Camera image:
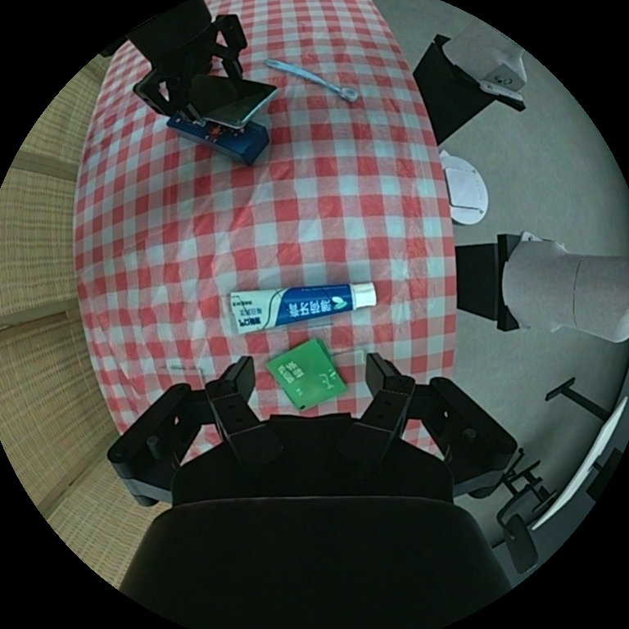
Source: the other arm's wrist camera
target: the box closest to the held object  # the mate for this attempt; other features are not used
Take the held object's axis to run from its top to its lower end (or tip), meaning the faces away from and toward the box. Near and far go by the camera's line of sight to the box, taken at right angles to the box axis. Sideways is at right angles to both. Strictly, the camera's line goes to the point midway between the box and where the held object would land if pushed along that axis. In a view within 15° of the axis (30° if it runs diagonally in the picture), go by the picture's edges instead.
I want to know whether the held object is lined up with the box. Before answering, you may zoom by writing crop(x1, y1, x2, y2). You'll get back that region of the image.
crop(100, 30, 290, 220)
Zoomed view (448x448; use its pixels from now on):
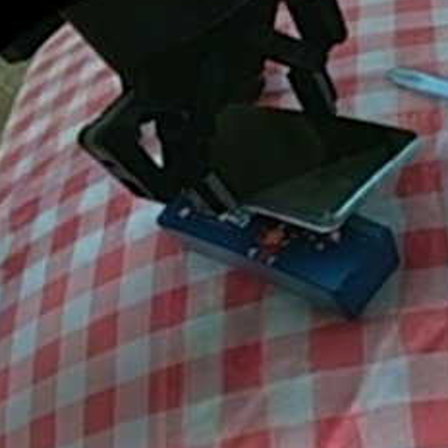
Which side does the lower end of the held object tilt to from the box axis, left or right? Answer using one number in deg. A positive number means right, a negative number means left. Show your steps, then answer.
Lower end at (274, 158)
10 mm back along its center line: (267, 147)
If it were straight, that would be at (269, 148)
The difference has a component of 0.8 px left
At about 1.85 px/mm, that's 0.8 / 1.85 = 0.4 mm
Its top leans asin(0.4 / 10) = 2° that way, so its lower end points right
Final answer: 2
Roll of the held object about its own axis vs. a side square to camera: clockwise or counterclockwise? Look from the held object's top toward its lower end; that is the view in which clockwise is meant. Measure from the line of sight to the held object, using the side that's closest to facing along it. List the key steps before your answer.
Across its lower end, its midline runs from (231, 205) to (318, 117)
Square to the camera, that would run from (217, 195) to (334, 125)
So it's rolled about 27° counterclockwise
Final answer: counterclockwise
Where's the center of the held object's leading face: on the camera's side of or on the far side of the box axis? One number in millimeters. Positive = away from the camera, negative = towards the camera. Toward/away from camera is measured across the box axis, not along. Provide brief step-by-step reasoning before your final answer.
Lower end at (274, 158), box at (258, 217)
Gap along the axis ≈ 25.4 mm
Pushed straight on, it lands at (288, 181)
Its miss has a component of 15.3 px away from the camera
Scale that way ≈ 1.06 px/mm
Offset = 15.3 / 1.06 = 14.4 mm
Final answer: 14.4
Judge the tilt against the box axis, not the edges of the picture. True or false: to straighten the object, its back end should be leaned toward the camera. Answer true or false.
true
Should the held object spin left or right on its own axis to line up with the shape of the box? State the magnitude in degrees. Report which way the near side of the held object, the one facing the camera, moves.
right, 1°
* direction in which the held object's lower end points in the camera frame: [0.08, -0.11, 0.99]
